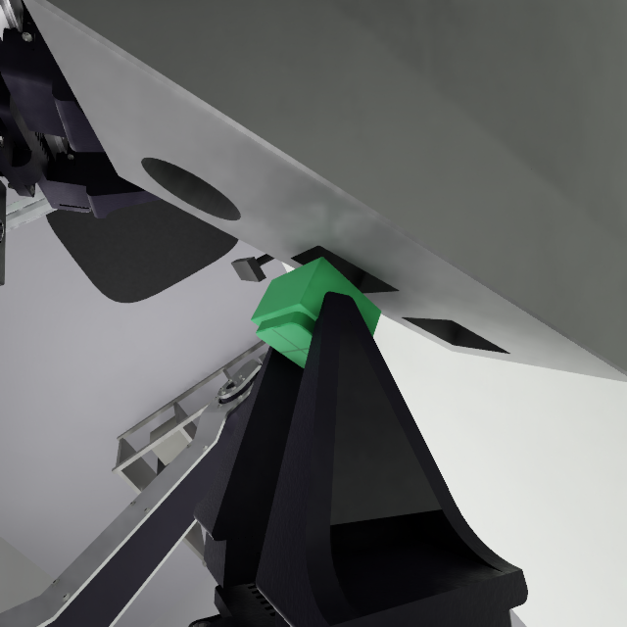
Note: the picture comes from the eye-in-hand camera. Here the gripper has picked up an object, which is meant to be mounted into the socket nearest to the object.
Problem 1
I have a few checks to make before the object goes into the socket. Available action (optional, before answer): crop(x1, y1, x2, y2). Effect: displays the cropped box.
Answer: crop(230, 160, 470, 400)
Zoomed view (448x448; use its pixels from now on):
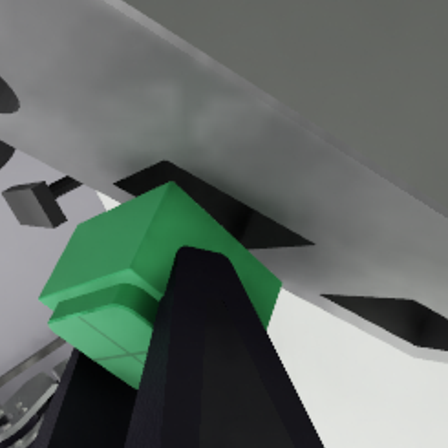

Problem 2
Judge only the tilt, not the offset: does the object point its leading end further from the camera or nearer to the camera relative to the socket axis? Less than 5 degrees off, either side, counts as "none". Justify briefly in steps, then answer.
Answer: If it were straight, the object would be seen about 80° from end-on
It's seen about 59° from end-on
Its tail end leans 80 - 59 = 21° nearer to the camera, so its leading end points further from the camera
Answer: further

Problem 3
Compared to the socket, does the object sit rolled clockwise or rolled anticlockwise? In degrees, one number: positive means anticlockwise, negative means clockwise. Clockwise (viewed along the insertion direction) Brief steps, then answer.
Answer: Across its leading end, its midline runs from [119, 204] to [227, 296]
Matched to the socket, that would run from [111, 209] to [236, 293]
So it's rolled about 11° clockwise
Answer: -11

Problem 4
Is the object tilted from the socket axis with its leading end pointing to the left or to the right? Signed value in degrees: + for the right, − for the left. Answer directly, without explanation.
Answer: 0

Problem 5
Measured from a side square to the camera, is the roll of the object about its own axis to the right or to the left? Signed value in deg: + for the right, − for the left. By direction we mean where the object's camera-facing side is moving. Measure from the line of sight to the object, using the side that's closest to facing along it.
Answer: 30

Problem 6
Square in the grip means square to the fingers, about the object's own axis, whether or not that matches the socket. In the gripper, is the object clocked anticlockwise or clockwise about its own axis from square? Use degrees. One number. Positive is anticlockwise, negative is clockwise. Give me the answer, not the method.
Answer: -10

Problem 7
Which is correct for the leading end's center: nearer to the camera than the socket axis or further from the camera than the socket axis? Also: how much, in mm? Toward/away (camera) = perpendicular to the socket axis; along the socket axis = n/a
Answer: 0.7 mm nearer

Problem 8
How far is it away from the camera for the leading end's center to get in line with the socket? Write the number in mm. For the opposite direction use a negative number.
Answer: 0.7

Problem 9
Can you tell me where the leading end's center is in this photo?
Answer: [176, 253]

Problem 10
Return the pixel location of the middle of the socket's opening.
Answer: [206, 212]

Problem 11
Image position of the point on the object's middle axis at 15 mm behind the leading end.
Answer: [149, 314]

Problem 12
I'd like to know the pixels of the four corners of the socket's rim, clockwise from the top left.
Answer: [111, 183], [165, 159], [317, 245], [236, 250]

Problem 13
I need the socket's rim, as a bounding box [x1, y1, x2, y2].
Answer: [111, 159, 317, 250]

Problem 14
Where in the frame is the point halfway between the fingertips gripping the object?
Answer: [155, 277]

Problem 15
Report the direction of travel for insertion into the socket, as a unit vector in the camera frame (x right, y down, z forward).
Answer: [0.40, -0.91, 0.12]

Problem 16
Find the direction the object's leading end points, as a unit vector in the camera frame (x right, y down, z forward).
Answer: [0.36, -0.81, 0.47]

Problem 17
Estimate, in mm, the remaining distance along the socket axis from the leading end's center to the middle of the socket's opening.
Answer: 10.4 mm

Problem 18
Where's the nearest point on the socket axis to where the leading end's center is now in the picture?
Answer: [186, 258]

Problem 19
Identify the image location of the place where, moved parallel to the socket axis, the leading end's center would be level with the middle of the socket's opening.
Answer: [196, 206]

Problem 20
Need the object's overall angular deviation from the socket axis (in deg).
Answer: 21
